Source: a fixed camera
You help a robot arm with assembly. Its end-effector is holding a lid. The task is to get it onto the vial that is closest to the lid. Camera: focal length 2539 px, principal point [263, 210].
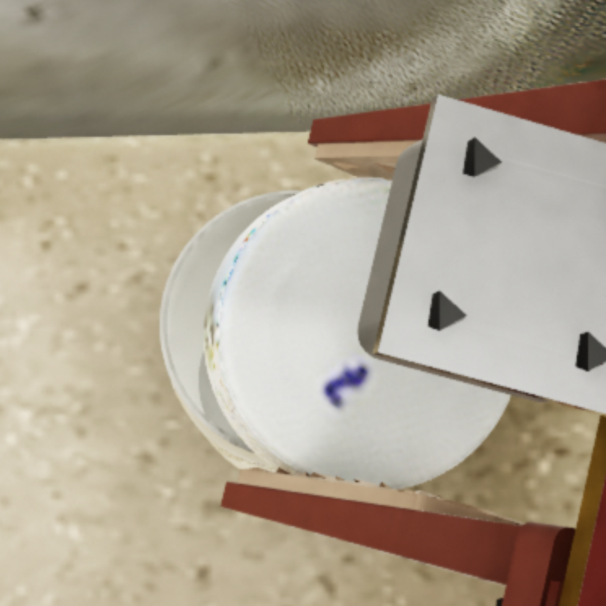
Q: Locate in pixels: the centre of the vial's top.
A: [296, 322]

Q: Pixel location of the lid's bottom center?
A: [355, 337]

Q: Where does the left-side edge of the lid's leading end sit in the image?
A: [202, 335]

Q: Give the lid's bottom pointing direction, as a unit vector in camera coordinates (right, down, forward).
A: [-0.20, 0.12, 0.97]

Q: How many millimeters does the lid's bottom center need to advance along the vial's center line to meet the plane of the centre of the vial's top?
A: Unclear from nearly end-on: about 0 to 26 mm. A look from the side would settle it.

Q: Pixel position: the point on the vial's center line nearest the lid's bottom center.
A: [296, 312]

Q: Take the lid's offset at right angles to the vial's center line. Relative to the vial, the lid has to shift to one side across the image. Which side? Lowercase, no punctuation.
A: left

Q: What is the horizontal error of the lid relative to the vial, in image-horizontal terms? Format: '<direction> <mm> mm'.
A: right 8.0 mm

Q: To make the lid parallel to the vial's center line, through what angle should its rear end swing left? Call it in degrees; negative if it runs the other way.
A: 12

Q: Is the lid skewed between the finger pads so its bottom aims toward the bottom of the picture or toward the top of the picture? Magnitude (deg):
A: Hard to tell from this view: probably between 24° up and 18° down. I'd look again from closer, or from another side.

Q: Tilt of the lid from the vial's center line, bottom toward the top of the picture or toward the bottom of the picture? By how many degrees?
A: up, 6°

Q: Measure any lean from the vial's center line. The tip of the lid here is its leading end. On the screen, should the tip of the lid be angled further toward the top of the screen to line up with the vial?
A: No

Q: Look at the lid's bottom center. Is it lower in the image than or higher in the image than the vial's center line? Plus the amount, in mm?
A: lower, 3.6 mm
